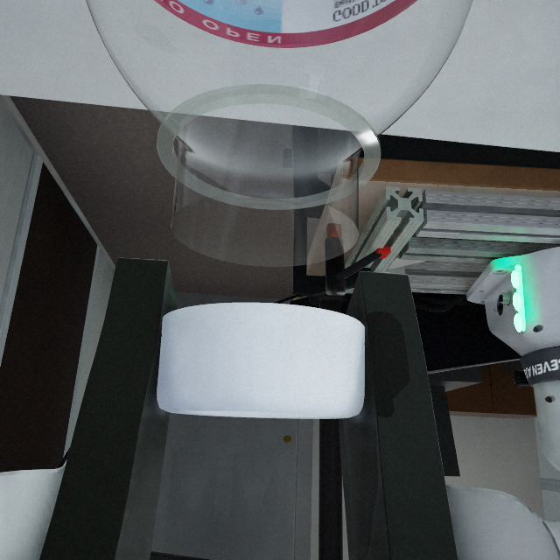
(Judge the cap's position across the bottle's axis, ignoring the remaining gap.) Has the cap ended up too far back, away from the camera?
Yes
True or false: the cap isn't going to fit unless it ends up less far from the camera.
True
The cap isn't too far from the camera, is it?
Yes, it is.
